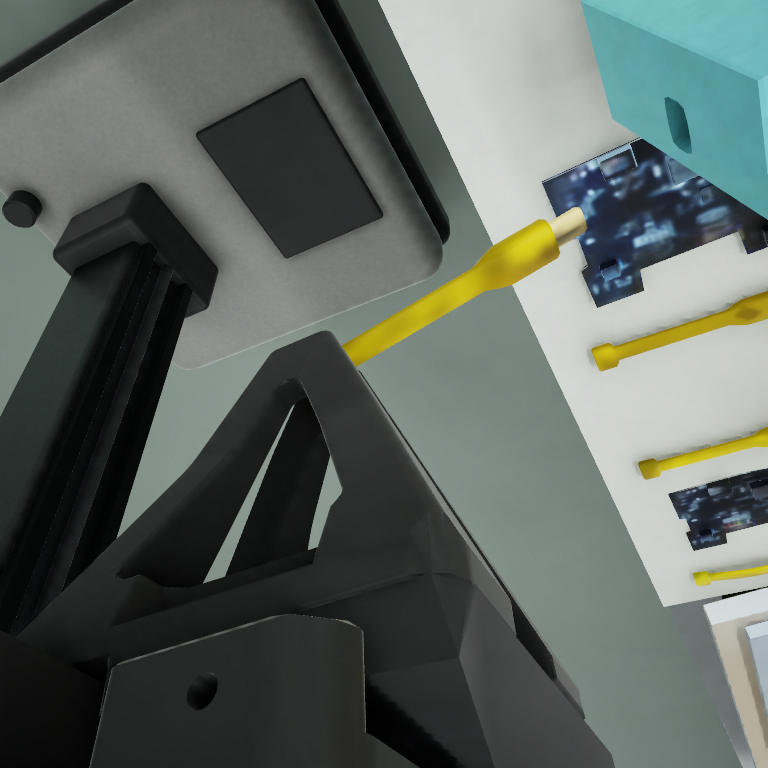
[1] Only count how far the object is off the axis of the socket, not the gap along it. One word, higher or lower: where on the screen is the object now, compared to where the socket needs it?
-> lower

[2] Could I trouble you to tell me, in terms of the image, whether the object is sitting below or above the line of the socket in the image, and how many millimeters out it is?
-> Below, 5.4 mm

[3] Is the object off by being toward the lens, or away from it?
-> Away from the lens, 4.8 mm.
